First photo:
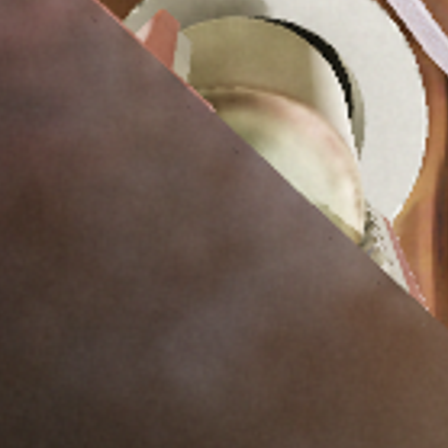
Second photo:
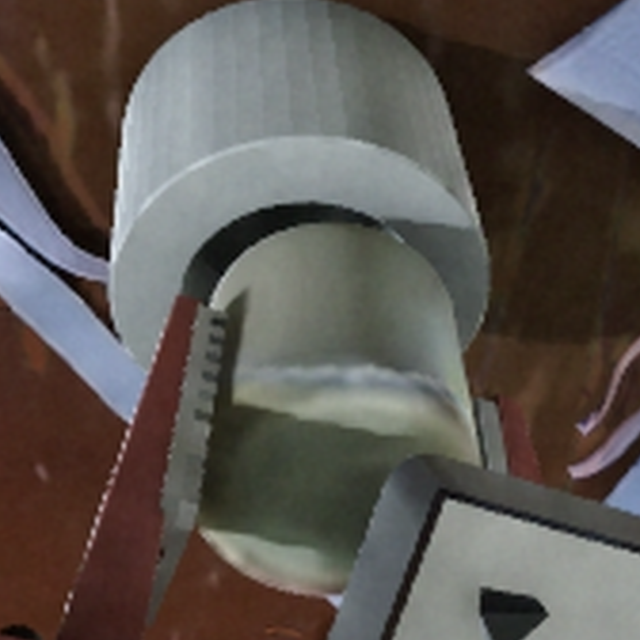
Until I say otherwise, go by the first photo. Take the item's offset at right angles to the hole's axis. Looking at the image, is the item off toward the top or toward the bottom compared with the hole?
It's off toward the top of the image.
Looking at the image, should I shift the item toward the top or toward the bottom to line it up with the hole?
Shift it toward the bottom of the image.
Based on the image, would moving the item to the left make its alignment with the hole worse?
Yes
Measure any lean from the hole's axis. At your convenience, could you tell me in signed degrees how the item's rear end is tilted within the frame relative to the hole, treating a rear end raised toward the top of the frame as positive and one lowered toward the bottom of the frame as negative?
-11.3°
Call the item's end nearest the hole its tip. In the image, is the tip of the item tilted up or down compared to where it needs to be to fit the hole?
up
